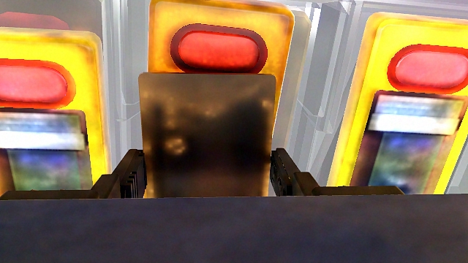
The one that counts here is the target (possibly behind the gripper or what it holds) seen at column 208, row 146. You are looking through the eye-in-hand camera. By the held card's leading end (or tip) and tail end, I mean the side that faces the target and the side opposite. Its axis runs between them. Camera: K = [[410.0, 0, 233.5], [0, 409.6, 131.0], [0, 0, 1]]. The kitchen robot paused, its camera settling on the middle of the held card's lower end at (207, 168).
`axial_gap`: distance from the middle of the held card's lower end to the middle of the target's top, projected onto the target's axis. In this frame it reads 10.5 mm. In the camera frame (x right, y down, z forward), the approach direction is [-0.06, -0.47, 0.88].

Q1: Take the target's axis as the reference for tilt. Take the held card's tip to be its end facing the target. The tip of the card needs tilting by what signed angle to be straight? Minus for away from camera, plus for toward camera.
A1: +4°

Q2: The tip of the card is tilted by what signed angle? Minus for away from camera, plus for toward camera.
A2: -4°

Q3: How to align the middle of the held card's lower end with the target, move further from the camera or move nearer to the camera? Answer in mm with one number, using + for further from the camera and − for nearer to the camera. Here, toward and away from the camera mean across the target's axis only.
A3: -5.2

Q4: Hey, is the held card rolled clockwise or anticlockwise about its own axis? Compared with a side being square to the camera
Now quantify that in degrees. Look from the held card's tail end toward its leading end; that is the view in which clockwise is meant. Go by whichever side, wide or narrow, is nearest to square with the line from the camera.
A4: 0°

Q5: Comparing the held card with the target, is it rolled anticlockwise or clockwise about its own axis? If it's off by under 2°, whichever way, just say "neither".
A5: anticlockwise

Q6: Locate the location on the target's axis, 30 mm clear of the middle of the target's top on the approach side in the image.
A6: (209, 184)

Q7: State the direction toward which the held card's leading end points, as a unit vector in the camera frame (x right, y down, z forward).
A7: [-0.06, -0.40, 0.91]

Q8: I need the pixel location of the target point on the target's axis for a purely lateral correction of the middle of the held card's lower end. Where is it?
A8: (208, 158)

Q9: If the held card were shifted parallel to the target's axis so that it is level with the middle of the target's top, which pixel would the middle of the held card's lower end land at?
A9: (207, 156)

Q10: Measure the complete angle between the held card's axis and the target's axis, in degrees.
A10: 4
